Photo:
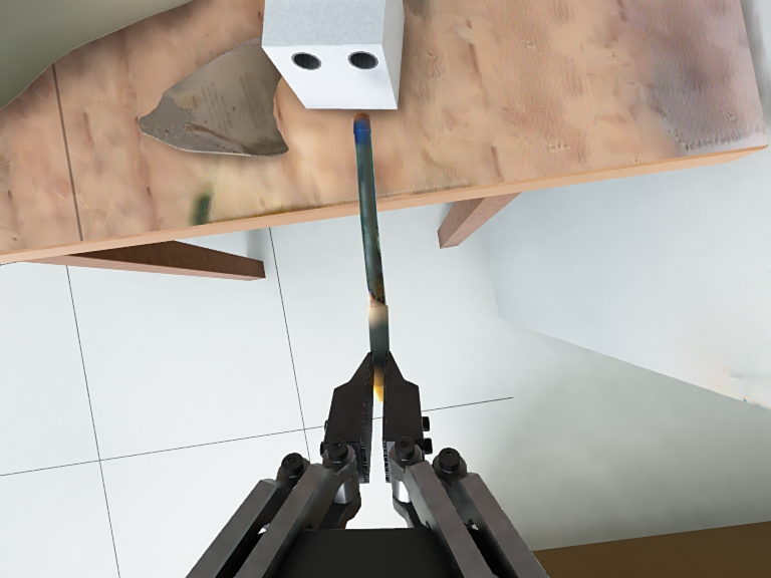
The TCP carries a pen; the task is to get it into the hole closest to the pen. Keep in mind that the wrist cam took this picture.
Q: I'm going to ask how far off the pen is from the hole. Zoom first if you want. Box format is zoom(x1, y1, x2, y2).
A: zoom(280, 10, 440, 170)
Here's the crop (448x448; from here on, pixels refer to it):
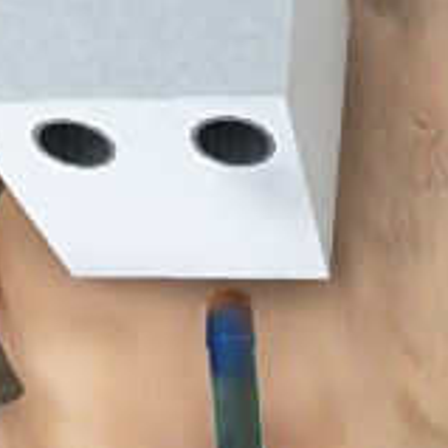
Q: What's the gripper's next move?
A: Swing the pen's rear end 9° to the left, pivoting on its leading end. Move the pen 1.1 mm to the left and 6.9 mm toward the viewer. Then push it straight in.
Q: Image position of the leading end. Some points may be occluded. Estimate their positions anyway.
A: [228, 293]
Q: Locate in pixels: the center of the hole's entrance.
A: [233, 142]
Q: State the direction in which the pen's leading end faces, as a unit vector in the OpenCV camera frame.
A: [-0.07, -1.00, 0.02]
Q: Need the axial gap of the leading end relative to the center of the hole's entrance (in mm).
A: 21.4
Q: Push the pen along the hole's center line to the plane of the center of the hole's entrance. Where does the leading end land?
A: [238, 167]
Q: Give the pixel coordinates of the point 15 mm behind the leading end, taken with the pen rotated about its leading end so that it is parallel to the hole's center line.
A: [221, 381]
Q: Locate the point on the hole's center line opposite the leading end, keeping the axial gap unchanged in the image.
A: [222, 273]
